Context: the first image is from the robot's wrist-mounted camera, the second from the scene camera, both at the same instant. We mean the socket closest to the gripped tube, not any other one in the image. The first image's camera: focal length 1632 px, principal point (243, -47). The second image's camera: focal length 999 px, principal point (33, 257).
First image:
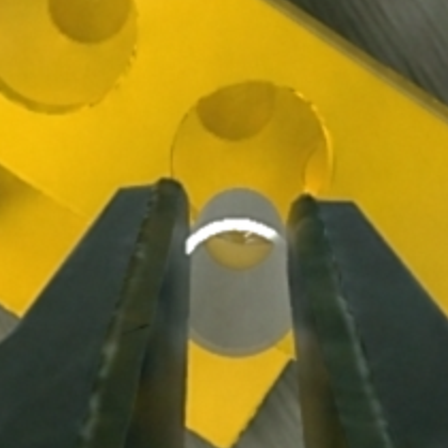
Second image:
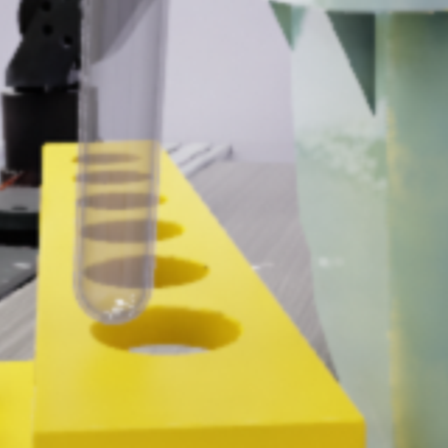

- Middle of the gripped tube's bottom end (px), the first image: (239, 229)
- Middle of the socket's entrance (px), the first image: (253, 162)
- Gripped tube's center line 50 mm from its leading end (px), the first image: (237, 262)
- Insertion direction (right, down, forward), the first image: [-0.04, -0.02, 1.00]
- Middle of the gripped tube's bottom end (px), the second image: (110, 323)
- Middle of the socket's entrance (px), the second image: (165, 328)
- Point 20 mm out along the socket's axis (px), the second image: (164, 195)
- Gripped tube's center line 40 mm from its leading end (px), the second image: (124, 39)
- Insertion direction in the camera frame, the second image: [0.04, 0.97, 0.25]
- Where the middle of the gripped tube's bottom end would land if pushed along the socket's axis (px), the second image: (111, 337)
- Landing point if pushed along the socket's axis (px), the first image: (239, 226)

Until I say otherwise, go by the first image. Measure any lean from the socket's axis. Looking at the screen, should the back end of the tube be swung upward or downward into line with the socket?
downward

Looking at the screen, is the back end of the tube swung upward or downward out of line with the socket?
upward

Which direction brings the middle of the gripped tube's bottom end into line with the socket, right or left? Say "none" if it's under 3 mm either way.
none

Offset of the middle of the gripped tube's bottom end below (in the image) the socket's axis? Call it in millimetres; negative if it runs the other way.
9

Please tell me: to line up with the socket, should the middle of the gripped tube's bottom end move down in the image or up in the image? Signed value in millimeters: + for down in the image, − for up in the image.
-9

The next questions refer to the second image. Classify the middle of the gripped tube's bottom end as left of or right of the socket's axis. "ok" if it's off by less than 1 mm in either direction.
Left
